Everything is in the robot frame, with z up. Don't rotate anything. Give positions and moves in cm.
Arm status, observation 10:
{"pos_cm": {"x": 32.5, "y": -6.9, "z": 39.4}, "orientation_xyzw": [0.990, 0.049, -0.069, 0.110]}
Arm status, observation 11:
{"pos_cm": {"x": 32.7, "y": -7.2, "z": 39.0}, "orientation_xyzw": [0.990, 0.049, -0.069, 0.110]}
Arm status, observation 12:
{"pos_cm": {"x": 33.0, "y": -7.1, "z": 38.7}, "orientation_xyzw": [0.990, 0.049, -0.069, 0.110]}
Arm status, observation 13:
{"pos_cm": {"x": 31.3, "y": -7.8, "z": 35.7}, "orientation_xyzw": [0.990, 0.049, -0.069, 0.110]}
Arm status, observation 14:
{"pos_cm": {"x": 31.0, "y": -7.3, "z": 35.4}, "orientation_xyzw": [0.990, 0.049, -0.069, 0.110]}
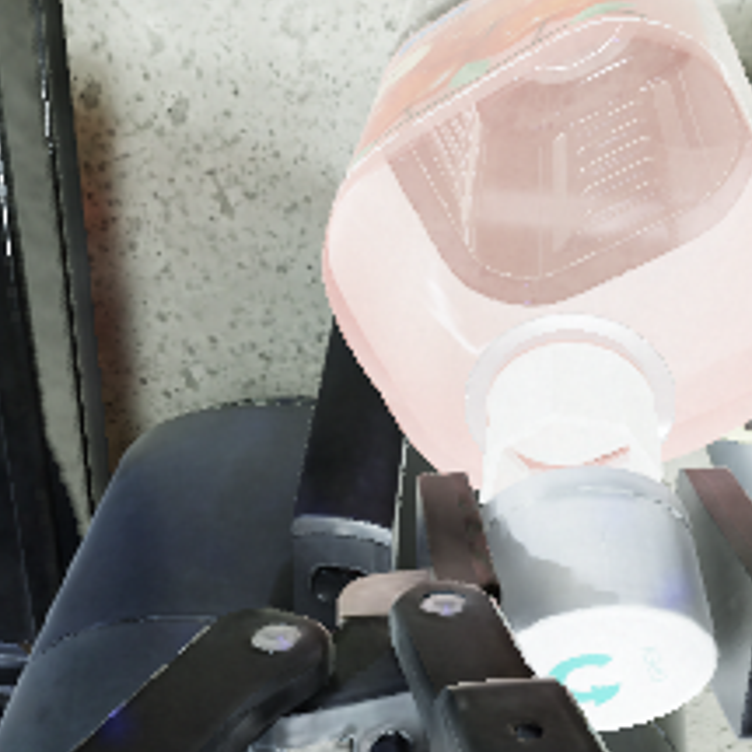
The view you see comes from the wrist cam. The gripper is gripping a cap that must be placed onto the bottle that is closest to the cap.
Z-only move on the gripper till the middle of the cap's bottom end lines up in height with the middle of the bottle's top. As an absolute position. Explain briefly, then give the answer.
Now at {"x": 31.0, "y": -7.3, "z": 35.4}
Move by {"x": 0.0, "y": 0.0, "z": -0.7}
x: 31.0 + 0.0 = 31.0
y: -7.3 + 0.0 = -7.3
z: 35.4 - 0.7 = 34.7
Answer: {"x": 31.0, "y": -7.3, "z": 34.7}

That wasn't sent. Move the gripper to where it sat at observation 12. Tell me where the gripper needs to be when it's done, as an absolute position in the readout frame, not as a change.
{"x": 33.0, "y": -7.1, "z": 38.7}
